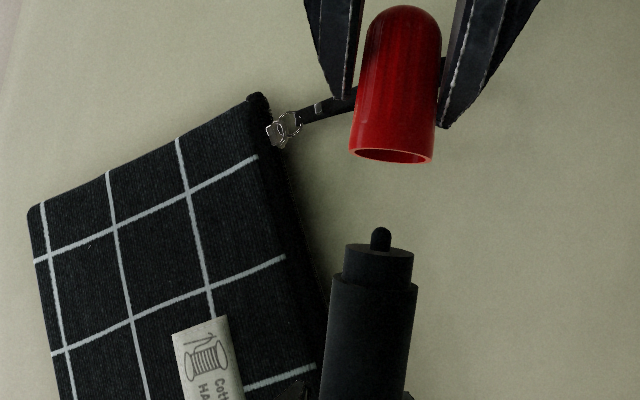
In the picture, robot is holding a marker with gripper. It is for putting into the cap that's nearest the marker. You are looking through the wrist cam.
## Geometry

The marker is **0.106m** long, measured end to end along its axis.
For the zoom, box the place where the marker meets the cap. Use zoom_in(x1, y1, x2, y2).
zoom_in(220, 10, 610, 400)
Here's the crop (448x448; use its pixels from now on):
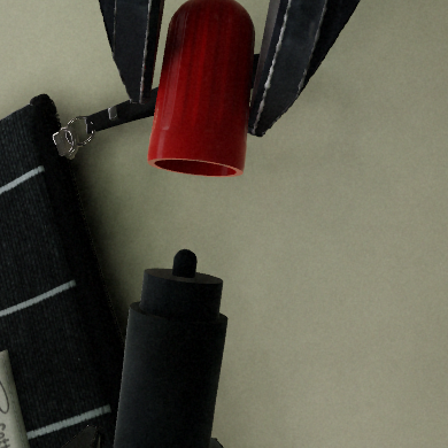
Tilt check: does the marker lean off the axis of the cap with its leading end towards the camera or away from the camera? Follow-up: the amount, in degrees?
10° towards
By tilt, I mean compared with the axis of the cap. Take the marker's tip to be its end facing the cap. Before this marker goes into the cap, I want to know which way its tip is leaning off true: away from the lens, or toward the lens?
Toward the lens
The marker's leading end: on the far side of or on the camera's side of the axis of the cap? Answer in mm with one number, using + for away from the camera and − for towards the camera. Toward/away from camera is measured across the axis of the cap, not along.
-7.2
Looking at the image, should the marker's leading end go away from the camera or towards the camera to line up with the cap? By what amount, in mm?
7.2 mm away
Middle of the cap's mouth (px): (195, 167)
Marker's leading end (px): (186, 249)
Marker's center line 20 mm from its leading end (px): (173, 351)
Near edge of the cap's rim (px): (195, 160)
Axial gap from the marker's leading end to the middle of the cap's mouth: 16.9 mm
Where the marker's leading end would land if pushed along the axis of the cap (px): (197, 162)
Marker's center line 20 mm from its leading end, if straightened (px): (174, 354)
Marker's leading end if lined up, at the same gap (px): (185, 251)
